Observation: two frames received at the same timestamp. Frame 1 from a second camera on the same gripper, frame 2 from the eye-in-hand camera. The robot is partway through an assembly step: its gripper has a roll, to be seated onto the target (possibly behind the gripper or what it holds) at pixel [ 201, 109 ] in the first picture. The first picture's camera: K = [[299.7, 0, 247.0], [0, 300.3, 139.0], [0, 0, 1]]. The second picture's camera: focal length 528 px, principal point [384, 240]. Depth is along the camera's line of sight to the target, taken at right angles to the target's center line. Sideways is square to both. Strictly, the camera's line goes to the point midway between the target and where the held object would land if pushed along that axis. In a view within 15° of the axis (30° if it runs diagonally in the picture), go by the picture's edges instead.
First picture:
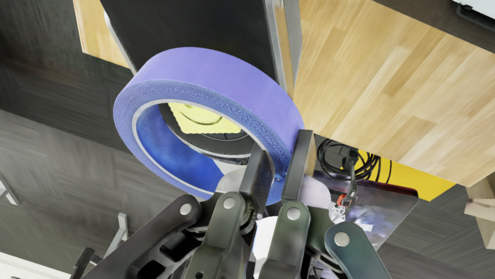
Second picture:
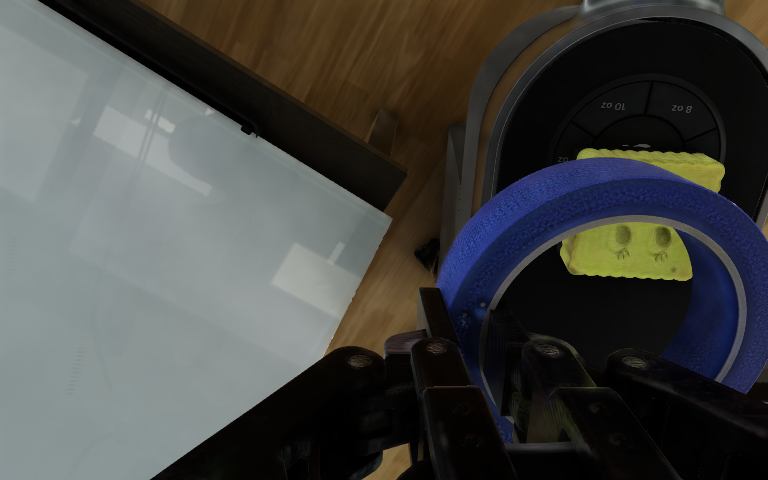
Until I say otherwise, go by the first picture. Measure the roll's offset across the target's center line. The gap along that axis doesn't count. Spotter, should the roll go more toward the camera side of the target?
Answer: No
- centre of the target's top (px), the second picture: [642, 222]
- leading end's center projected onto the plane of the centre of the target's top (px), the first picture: [233, 87]
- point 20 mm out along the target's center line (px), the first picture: [191, 128]
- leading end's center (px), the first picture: [218, 124]
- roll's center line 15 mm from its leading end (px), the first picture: [208, 143]
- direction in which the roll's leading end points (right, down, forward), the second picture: [-0.03, -0.36, 0.93]
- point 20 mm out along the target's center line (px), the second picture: [663, 243]
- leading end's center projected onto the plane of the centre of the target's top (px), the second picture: [557, 258]
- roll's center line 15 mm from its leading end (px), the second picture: [598, 326]
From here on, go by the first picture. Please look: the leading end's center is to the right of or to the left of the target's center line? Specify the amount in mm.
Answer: 14 mm right
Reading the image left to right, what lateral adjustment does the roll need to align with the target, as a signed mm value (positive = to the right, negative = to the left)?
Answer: -14 mm
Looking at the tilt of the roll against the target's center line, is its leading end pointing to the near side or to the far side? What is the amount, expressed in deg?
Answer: 6° to the near side
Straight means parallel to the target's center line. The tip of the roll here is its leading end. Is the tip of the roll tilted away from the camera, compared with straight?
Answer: No
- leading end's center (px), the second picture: [580, 304]
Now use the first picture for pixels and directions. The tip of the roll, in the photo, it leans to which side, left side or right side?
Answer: right
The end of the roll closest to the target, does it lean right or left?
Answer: It leans right.
